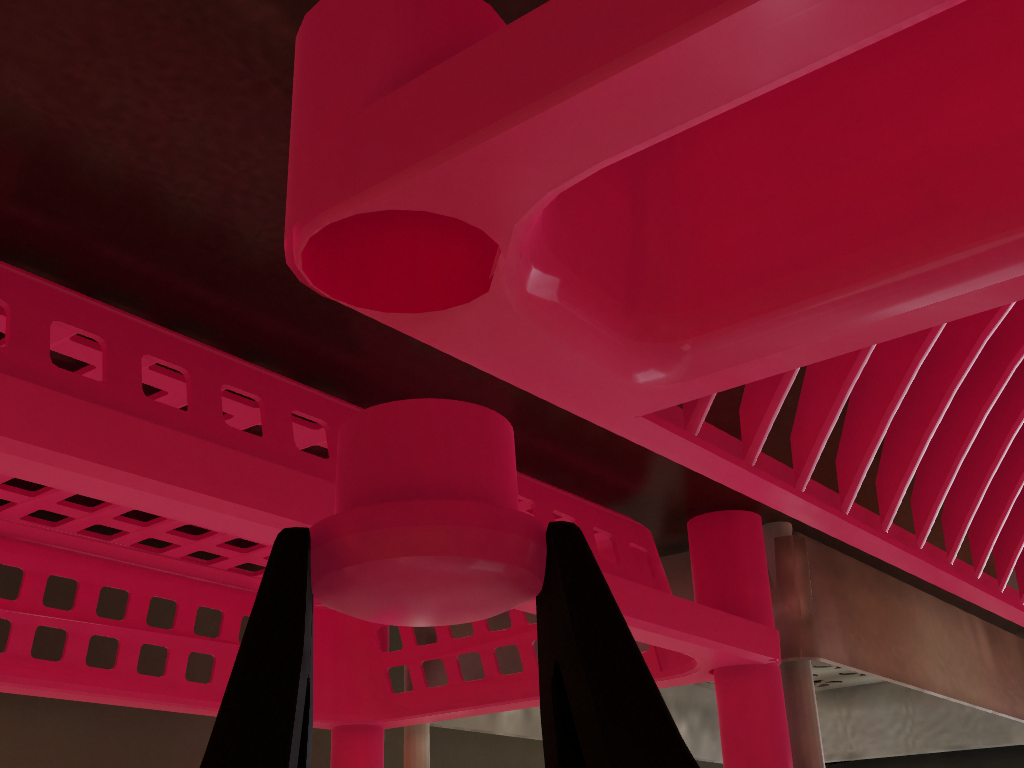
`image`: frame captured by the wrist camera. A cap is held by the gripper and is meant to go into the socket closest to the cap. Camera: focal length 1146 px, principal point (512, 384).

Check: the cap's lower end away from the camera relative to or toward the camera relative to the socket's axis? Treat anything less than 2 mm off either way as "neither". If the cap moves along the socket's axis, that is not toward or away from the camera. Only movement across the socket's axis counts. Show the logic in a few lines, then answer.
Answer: Leading end at (426, 436), socket at (404, 265)
Gap along the axis ≈ 15.1 mm
Pushed straight in, it lands at (426, 329)
Its miss has a component of 63.6 px away from the camera
Scale that way ≈ 3.83 px/mm
Offset = 63.6 / 3.83 = 16.6 mm
Answer: away
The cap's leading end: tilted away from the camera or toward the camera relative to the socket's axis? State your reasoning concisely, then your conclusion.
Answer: If it were straight, the cap would be seen about 68° from end-on
It's seen about 66° from end-on
Its rear end leans 68 - 66 = 2° toward the camera, so its leading end points away from the camera
Answer: away
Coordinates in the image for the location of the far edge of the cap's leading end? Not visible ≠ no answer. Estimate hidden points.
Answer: (425, 469)
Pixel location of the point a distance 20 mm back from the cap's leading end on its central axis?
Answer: (428, 591)
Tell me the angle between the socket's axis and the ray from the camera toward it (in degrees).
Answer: 60 degrees
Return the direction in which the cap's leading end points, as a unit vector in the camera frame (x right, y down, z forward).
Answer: [-0.04, -0.90, 0.44]
